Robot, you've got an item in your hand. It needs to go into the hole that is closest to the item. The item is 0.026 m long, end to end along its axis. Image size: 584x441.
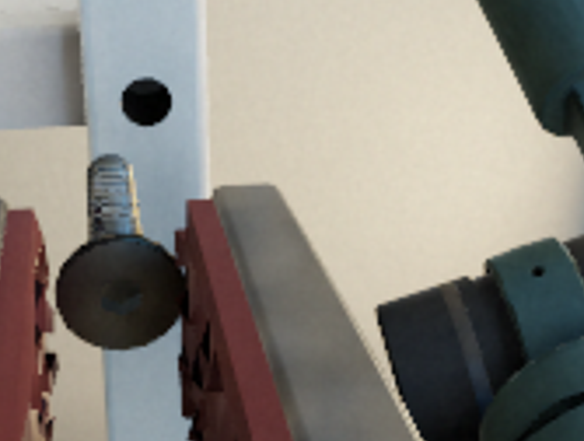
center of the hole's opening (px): (146,102)
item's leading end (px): (109,173)
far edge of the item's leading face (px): (109,195)
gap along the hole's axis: 20.5 mm
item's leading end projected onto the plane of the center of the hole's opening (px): (112,107)
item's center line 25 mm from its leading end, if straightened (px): (102,300)

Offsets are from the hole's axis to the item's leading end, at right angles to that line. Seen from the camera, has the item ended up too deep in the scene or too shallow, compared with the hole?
Too deep

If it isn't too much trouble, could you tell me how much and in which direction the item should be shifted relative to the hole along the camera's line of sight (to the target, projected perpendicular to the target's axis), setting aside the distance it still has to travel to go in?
0.7 mm toward the camera

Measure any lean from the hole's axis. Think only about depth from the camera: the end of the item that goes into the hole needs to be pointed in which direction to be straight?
Toward the camera

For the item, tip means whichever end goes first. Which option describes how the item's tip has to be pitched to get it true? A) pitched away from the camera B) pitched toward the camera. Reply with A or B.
B
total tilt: 4 degrees
